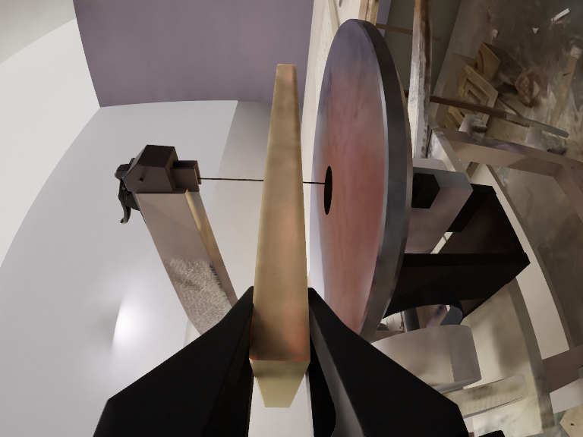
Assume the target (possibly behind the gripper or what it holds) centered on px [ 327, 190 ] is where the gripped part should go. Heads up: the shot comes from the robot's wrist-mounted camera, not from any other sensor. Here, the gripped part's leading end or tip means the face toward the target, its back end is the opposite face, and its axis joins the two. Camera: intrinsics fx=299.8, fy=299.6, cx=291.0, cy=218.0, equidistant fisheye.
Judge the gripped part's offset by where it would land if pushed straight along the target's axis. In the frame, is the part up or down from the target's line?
It's down from the line in the frame.
